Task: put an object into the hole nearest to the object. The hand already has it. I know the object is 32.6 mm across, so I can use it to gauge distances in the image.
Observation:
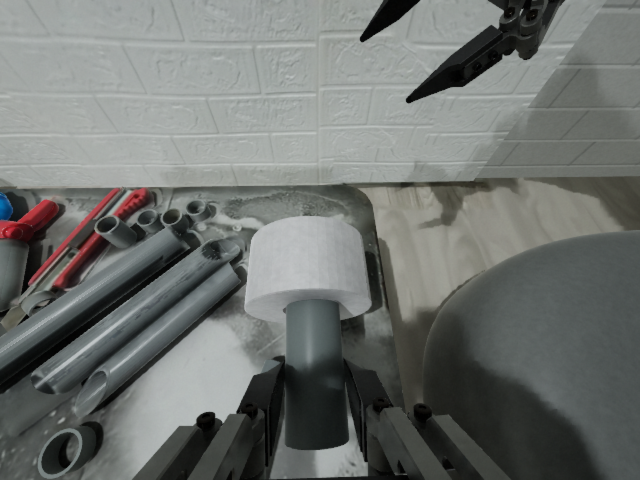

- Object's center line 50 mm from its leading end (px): (315, 399)
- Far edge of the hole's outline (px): (309, 316)
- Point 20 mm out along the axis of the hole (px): (309, 341)
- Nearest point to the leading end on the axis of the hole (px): (309, 312)
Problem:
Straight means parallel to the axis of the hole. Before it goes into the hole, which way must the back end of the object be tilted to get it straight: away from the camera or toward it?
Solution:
The back end must be tilted 3° toward the camera.
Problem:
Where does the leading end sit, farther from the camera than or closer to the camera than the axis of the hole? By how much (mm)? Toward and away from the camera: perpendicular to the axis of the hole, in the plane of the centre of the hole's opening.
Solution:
Can't tell exactly from this view: somewhere between 21.0 mm closer and 10.0 mm closer. A closer look or another angle would help.
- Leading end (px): (312, 305)
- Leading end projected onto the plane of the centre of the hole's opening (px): (312, 303)
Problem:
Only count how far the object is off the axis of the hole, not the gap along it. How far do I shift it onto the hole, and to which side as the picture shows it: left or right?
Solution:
2.5 mm to the left
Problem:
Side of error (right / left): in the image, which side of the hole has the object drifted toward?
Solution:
Right
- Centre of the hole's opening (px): (308, 310)
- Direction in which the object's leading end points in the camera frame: [-0.04, -0.90, 0.44]
